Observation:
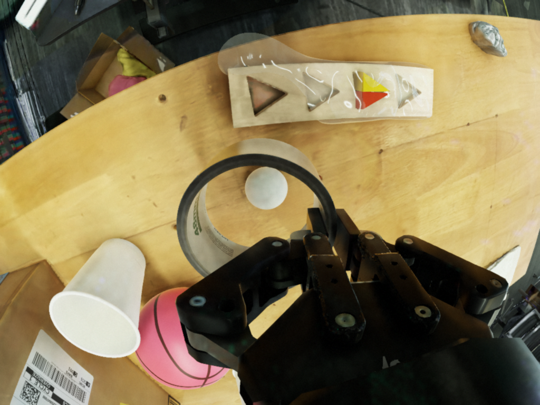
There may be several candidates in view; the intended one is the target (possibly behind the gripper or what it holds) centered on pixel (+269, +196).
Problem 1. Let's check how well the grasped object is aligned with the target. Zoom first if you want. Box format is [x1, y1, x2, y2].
[150, 90, 350, 290]
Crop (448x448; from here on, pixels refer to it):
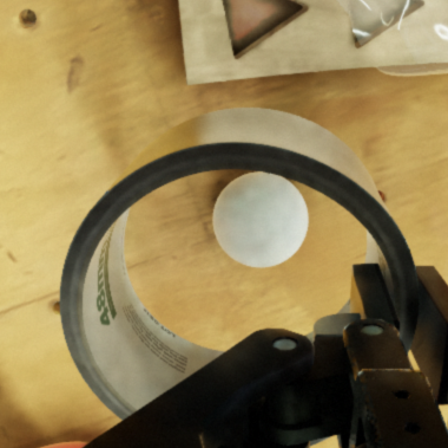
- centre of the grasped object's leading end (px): [242, 246]
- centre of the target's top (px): [268, 238]
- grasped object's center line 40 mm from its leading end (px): [233, 304]
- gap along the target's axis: 40.1 mm
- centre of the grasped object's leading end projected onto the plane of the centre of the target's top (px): [229, 203]
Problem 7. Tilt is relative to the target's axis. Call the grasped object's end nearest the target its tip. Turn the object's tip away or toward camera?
toward
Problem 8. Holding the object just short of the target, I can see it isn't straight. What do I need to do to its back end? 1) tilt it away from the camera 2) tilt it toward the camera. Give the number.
1
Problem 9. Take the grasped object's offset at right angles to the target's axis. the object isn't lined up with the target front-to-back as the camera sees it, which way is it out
forward, toward the camera
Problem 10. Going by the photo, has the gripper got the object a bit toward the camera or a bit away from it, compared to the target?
A bit toward the camera, 19.1 mm.
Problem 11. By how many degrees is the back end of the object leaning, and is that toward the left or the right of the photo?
9.1°, toward the left.
